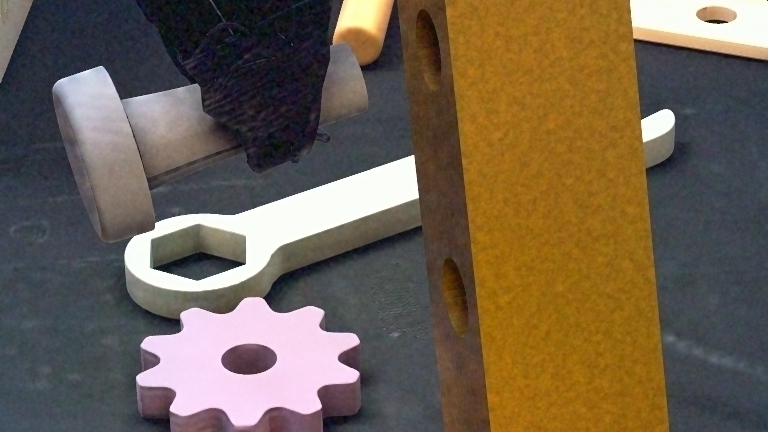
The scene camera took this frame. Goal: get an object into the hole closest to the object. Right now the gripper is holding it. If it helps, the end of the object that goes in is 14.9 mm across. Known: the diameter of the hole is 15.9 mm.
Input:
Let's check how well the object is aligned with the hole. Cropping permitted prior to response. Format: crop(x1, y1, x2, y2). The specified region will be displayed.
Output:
crop(60, 0, 490, 430)
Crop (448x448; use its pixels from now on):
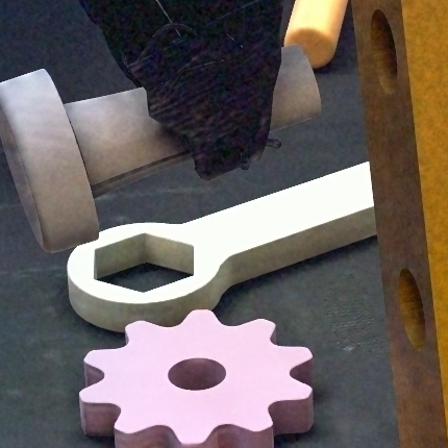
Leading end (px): [308, 79]
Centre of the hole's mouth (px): [383, 51]
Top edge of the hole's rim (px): [377, 9]
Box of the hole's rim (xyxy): [370, 9, 397, 93]
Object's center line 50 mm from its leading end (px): [48, 161]
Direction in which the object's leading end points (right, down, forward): [0.93, -0.30, 0.19]
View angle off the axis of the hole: 74°
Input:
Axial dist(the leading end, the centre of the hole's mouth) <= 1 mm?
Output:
No
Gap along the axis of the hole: 15.4 mm
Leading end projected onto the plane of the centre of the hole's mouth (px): [388, 66]
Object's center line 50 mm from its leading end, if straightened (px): [40, 122]
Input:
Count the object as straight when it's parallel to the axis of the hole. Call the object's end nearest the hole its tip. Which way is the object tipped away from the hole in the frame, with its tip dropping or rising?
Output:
rising
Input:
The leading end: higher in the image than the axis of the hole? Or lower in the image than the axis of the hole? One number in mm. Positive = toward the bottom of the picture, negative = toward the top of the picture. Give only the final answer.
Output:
2.8
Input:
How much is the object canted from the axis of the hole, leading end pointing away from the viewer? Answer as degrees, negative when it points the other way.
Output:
-3
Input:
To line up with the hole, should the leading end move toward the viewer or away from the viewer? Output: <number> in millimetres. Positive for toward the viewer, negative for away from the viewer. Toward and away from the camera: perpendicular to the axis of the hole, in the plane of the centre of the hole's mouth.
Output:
-1.5
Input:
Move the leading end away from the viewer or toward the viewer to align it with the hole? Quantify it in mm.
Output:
Away, 1.5 mm
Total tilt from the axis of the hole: 9°
